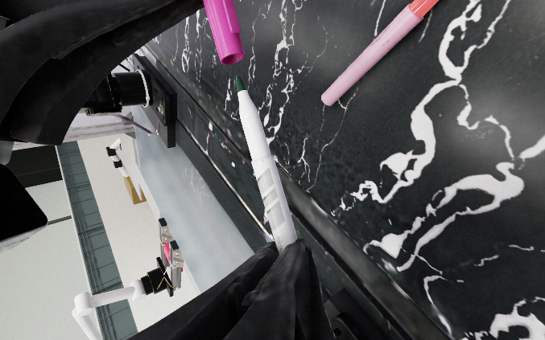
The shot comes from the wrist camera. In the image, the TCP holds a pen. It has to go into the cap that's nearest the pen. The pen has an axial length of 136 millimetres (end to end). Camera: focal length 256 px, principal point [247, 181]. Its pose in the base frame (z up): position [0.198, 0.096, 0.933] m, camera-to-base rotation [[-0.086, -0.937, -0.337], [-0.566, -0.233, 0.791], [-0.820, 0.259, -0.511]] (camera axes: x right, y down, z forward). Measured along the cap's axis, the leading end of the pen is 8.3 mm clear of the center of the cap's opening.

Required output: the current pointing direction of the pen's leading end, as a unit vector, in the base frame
[0.95, 0.30, 0.05]

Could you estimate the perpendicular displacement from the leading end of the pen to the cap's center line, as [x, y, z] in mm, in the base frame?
[-0.8, 2.7, -1.9]

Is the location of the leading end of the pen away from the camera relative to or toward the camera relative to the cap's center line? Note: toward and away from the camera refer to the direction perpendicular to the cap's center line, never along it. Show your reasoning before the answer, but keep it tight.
Leading end at [237, 75], cap at [232, 59]
Gap along the axis ≈ 8.3 mm
Pushed straight in, it lands at [232, 55]
Its miss has a component of 3.2 px toward the camera
Scale that way ≈ 0.94 px/mm
Offset = 3.2 / 0.94 = 3.4 mm
Answer: Toward

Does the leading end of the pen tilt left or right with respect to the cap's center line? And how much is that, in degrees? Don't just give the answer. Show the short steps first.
Leading end at [237, 75]
50 mm back along its center line: [271, 188]
If it were straight, that would be at [268, 189]
The difference has a component of 2.8 px right
At about 2.29 px/mm, that's 2.8 / 2.29 = 1.2 mm
Its tail end leans asin(1.2 / 50) = 1° that way, so its leading end points left
Answer: Left, 1°

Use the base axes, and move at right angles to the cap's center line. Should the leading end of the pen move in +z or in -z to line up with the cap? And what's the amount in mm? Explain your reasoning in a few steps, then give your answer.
Move right ≈ 0.0 mm, along [0.19, -0.54, -0.82]
Move away from the camera ≈ 3.4 mm, along [-0.25, 0.78, -0.57]
z: 0.0 × -0.82 + 3.4 × -0.57 = -1.9 mm
Answer: -z, 1.9 mm
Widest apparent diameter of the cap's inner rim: 21 px
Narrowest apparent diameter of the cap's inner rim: 8 px
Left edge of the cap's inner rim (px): [222, 62]
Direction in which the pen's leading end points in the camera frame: [-0.29, -0.95, -0.10]
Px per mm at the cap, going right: 2.3
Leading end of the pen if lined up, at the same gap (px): [237, 78]
